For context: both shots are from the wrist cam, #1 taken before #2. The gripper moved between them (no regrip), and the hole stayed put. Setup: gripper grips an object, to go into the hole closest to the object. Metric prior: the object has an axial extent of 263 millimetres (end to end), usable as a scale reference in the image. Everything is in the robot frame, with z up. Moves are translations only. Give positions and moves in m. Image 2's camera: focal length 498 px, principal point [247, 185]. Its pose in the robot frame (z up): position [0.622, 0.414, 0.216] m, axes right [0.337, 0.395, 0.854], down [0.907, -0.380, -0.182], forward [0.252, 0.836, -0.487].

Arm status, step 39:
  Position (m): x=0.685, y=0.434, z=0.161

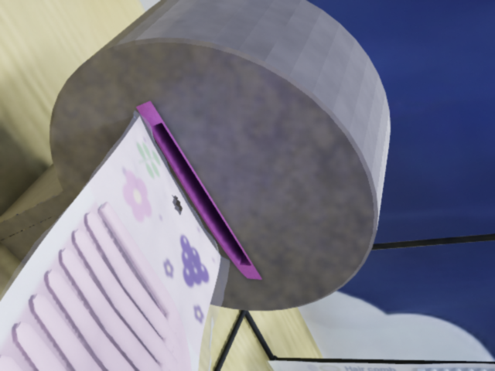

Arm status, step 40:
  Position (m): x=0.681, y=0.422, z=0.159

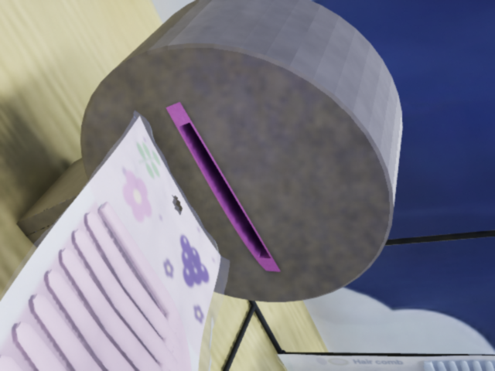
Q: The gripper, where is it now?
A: x=0.681, y=0.422, z=0.159
